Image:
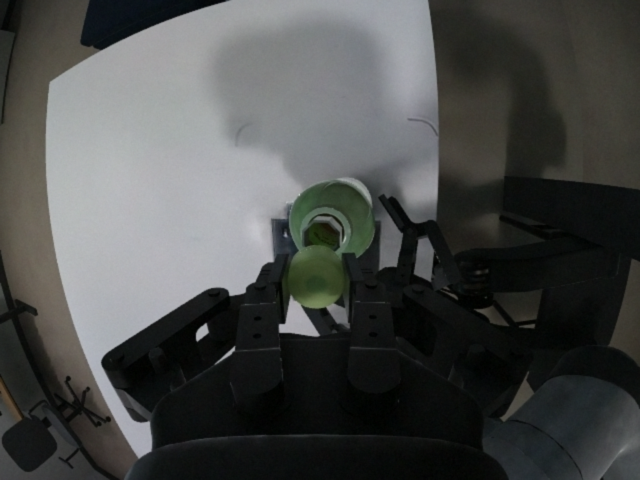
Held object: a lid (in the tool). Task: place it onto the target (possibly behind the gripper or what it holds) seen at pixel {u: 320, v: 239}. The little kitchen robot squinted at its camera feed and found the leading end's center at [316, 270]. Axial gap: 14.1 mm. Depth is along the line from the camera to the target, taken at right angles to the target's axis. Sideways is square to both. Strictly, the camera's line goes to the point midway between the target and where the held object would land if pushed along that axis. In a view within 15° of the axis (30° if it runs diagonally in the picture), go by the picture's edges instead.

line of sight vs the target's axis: 16°
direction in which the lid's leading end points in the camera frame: [-0.01, -0.29, 0.96]
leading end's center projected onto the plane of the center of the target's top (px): [320, 262]
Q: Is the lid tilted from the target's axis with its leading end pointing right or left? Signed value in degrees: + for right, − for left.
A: -10
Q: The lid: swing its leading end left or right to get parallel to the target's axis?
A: right
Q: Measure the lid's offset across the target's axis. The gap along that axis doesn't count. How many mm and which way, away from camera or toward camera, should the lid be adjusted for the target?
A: 13 mm toward the camera.
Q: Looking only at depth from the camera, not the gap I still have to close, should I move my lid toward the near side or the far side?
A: Toward the near side.
